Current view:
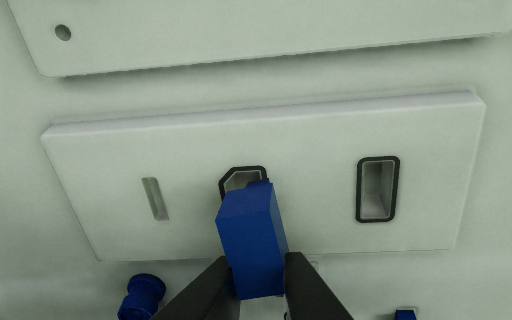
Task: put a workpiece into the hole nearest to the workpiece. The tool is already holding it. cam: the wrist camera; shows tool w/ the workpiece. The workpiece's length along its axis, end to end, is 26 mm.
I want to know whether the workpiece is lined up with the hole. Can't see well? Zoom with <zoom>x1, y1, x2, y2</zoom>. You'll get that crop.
<zoom>160, 120, 360, 320</zoom>
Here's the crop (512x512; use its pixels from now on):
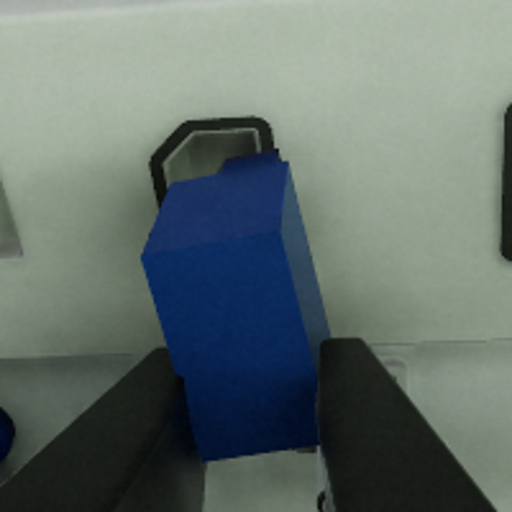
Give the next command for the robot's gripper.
Swing the workpiece's tail end 3° to the right and 15° further from the camera, pivoting on its leading end. Shift the workpiece 4.6 mm to the left. Then push it straight in.
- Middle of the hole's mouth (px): (221, 203)
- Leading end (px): (260, 223)
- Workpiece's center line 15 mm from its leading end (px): (249, 288)
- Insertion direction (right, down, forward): [0.06, -0.54, 0.84]
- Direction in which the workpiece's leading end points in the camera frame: [0.08, -0.30, 0.95]
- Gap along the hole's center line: 2.6 mm
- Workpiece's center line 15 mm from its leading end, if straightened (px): (253, 320)
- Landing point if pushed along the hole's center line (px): (261, 208)
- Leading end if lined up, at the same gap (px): (219, 218)
